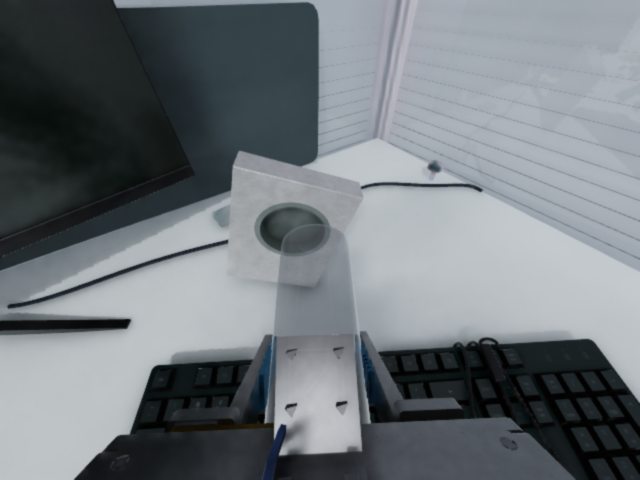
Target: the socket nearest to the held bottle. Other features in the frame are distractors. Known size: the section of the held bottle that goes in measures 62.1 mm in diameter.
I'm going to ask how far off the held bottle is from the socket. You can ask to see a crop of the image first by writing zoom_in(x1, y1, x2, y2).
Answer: zoom_in(230, 180, 420, 370)
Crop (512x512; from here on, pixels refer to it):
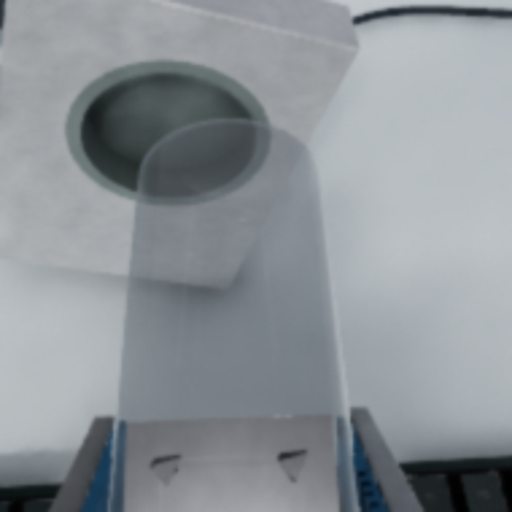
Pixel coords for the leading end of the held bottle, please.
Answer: (228, 169)
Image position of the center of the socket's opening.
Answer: (169, 141)
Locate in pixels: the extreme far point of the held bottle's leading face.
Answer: (225, 213)
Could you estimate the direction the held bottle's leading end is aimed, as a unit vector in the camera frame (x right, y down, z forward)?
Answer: [-0.02, -0.80, 0.61]
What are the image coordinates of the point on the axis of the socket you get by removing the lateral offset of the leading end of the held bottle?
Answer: (168, 169)
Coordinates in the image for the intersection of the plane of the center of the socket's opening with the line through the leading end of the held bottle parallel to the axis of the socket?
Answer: (228, 141)
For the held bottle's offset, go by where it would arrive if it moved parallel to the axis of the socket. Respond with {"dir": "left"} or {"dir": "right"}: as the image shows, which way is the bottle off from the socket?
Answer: {"dir": "right"}
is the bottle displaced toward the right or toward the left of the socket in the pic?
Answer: toward the right
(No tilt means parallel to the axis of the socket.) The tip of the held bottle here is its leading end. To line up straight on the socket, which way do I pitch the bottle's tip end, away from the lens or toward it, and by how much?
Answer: Away from the lens, 6°
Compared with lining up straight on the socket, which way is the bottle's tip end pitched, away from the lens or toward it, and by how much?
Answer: Toward the lens, 6°
